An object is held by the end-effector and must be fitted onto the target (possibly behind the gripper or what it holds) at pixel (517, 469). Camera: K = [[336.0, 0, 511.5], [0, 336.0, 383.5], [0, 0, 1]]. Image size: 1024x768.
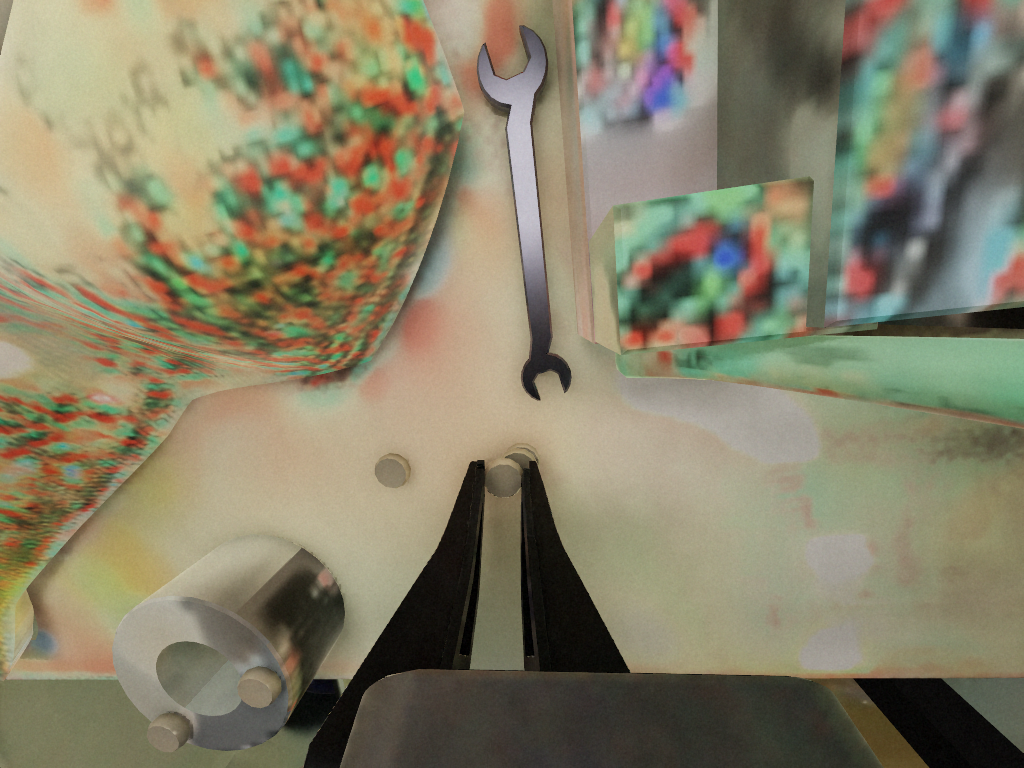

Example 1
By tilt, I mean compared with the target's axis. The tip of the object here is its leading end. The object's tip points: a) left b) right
a
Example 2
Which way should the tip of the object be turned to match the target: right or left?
Right
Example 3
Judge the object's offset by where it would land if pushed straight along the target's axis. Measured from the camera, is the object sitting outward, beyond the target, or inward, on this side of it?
Outward
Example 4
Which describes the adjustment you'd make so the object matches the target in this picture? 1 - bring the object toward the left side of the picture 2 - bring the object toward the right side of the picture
2
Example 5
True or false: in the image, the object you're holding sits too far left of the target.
True
